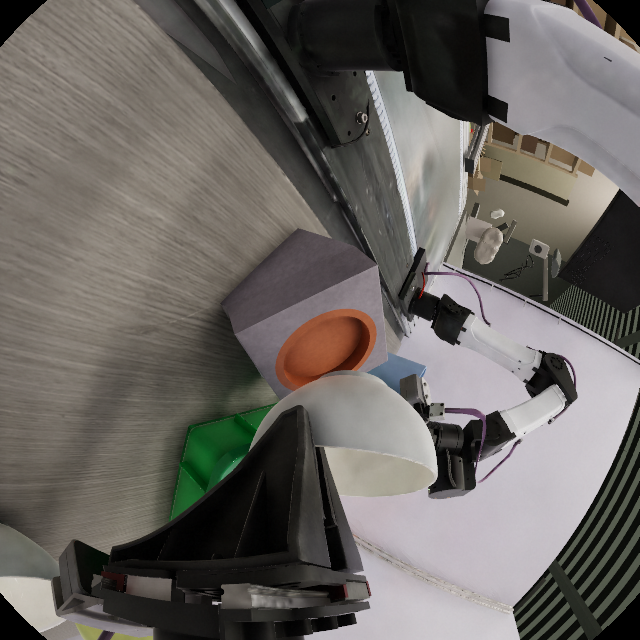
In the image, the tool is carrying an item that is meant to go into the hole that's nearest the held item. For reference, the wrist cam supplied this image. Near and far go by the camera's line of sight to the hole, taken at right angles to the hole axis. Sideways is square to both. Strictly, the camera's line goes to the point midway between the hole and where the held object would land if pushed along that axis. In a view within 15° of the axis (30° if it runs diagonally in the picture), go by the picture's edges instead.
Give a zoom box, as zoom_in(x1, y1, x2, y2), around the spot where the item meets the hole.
zoom_in(220, 280, 510, 570)
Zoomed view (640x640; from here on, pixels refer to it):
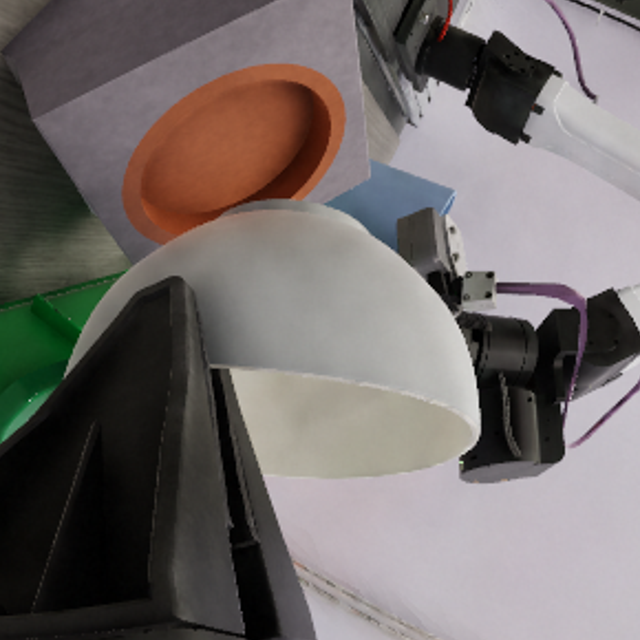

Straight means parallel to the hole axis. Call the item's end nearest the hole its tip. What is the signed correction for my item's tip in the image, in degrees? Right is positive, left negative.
-32.8°

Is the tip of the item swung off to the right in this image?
Yes.

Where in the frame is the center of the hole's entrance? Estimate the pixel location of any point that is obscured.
(240, 165)

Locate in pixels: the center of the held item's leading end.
(291, 245)

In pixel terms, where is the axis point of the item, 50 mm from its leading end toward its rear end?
(272, 385)

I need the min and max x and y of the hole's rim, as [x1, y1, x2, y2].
[141, 80, 330, 237]

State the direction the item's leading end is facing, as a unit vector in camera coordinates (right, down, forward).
[0.17, -0.70, 0.70]

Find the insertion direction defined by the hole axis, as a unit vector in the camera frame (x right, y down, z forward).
[-0.41, -0.59, 0.70]

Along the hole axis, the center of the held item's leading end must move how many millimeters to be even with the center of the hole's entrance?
40.5 mm

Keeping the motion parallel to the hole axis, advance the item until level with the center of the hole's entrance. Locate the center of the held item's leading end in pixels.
(240, 165)

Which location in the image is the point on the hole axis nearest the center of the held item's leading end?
(291, 245)
